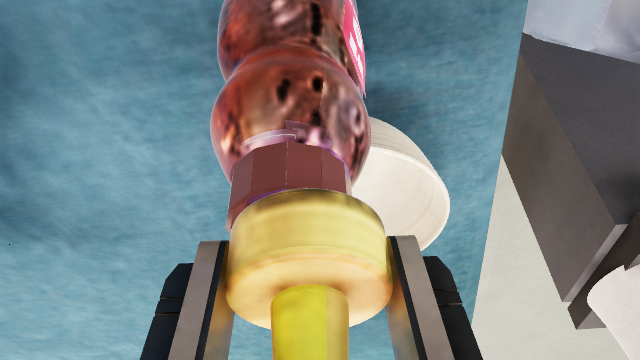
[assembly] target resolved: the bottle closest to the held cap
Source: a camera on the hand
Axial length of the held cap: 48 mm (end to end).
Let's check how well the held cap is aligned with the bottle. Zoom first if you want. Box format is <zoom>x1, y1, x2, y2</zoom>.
<zoom>190, 60, 490, 360</zoom>
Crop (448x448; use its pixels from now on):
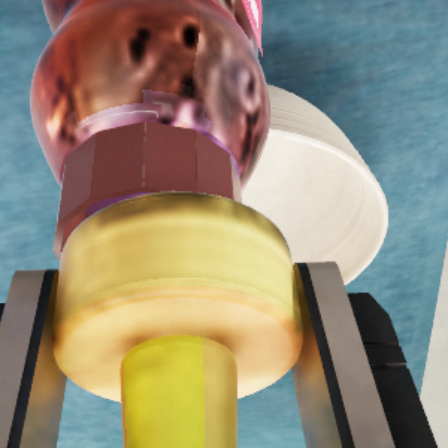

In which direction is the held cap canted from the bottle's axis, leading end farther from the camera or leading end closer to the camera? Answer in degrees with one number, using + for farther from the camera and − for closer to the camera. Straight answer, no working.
+1

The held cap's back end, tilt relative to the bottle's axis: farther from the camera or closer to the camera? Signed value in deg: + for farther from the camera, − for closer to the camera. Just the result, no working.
-1

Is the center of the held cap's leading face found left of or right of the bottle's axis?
right

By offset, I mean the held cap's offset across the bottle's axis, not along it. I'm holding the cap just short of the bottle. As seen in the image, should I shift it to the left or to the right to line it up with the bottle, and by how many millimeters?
To the left, 4.9 mm

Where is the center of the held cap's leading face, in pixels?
[176, 260]

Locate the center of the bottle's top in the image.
[149, 249]

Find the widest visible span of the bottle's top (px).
191

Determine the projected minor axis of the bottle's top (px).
111

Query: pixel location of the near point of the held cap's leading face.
[178, 186]

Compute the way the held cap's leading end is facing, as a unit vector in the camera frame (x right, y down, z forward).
[-0.04, -0.74, 0.67]

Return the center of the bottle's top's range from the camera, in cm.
12.4 cm

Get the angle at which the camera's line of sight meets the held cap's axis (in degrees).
55

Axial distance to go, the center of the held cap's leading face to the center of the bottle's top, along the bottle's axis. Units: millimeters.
2.6 mm

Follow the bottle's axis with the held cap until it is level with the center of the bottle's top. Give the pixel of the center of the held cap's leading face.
[176, 249]

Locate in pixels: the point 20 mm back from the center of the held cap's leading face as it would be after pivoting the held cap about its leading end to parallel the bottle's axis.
[177, 364]
